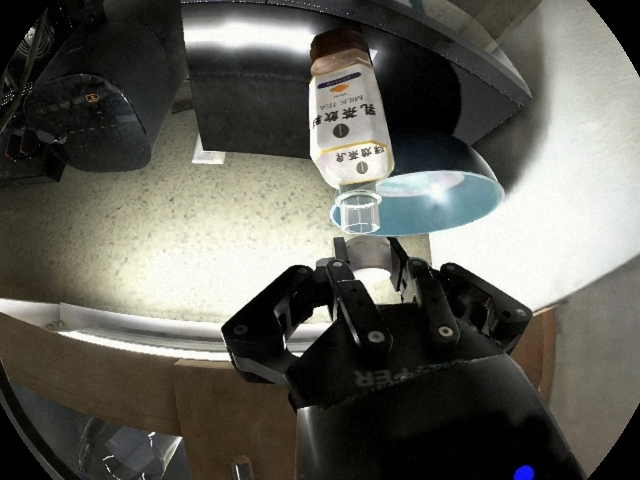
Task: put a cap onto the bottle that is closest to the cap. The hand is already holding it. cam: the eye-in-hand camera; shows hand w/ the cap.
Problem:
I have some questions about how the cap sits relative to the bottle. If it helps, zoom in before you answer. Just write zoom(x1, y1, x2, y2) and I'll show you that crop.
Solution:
zoom(320, 200, 420, 300)
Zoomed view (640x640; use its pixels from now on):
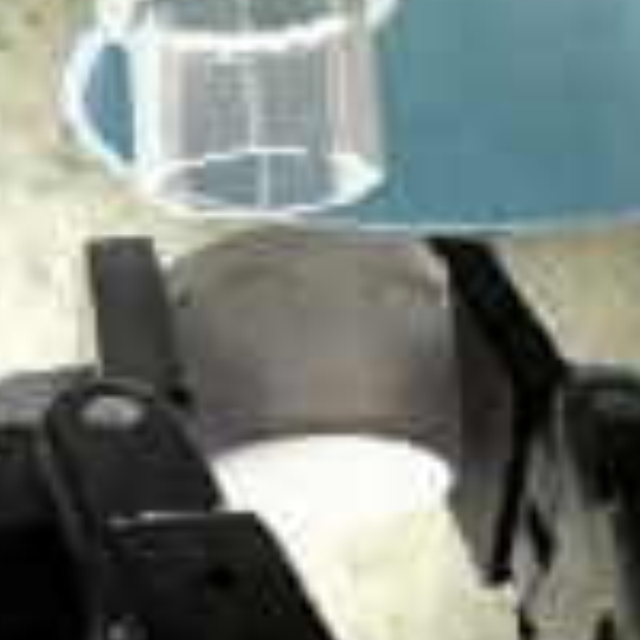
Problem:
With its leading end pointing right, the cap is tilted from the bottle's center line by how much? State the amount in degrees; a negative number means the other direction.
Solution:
-1
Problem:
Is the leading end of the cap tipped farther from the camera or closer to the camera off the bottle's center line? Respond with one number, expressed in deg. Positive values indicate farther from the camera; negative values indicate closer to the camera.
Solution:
12
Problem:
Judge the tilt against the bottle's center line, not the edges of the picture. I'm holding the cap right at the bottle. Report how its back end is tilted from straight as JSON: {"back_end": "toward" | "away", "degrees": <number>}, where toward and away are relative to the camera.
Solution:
{"back_end": "toward", "degrees": 12}
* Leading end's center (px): (298, 289)
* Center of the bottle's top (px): (260, 186)
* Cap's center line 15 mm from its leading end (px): (307, 424)
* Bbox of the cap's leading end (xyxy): [147, 221, 447, 346]
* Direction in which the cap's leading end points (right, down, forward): [0.01, -0.90, 0.43]
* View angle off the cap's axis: 66°
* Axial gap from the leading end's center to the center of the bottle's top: 11 mm
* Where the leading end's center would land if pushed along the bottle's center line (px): (291, 184)
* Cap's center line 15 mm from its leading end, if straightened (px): (306, 430)
